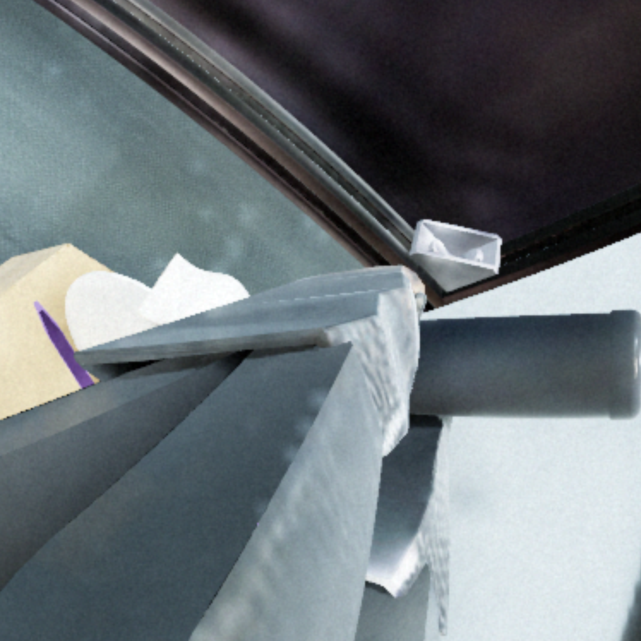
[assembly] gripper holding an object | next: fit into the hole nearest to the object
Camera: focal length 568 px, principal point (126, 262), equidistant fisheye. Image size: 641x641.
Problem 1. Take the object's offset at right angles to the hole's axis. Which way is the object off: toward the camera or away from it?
Toward the camera, 1.4 mm.
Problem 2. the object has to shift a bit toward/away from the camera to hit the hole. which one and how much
away, 1.4 mm
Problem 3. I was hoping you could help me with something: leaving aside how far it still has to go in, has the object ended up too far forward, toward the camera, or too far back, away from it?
forward
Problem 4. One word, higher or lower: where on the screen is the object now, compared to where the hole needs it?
higher
